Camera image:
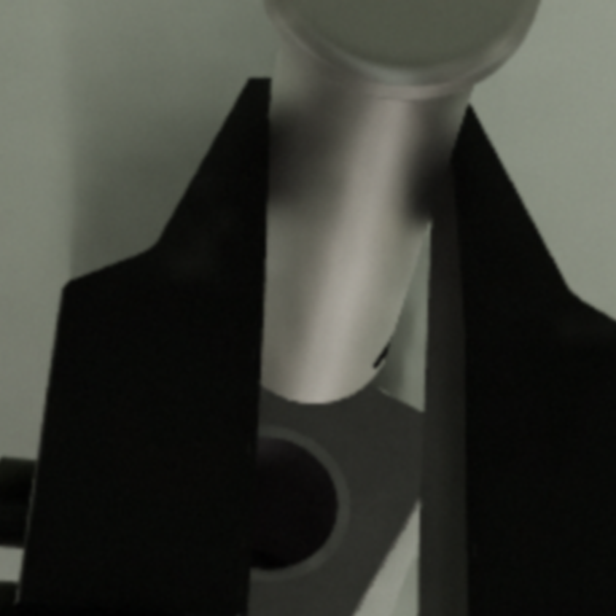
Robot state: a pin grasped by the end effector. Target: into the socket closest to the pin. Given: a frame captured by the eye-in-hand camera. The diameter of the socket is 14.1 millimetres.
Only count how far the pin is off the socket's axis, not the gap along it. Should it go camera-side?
Yes.
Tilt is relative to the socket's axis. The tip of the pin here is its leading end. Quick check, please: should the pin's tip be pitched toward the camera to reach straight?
Yes
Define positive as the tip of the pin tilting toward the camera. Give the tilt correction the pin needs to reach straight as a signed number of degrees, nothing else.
6
